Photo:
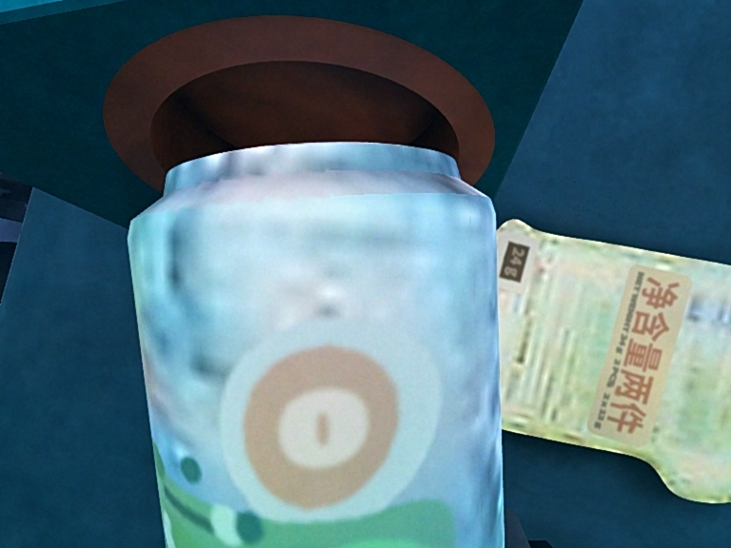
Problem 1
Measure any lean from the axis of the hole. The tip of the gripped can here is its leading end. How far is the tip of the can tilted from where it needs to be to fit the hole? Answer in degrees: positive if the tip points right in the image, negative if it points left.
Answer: -5°
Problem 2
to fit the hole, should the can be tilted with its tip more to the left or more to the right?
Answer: right
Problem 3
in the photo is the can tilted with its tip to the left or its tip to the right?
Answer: left
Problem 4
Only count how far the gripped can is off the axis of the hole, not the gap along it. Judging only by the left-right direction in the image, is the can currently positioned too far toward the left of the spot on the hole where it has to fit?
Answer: No
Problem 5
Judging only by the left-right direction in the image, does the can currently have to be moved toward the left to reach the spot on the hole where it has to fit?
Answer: Yes
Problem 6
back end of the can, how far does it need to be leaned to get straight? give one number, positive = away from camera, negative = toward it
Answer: -19°
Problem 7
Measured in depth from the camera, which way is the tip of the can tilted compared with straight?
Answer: Toward the camera
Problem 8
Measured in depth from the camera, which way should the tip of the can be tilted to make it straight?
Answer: Away from the camera
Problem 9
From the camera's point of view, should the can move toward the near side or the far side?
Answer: Toward the far side.
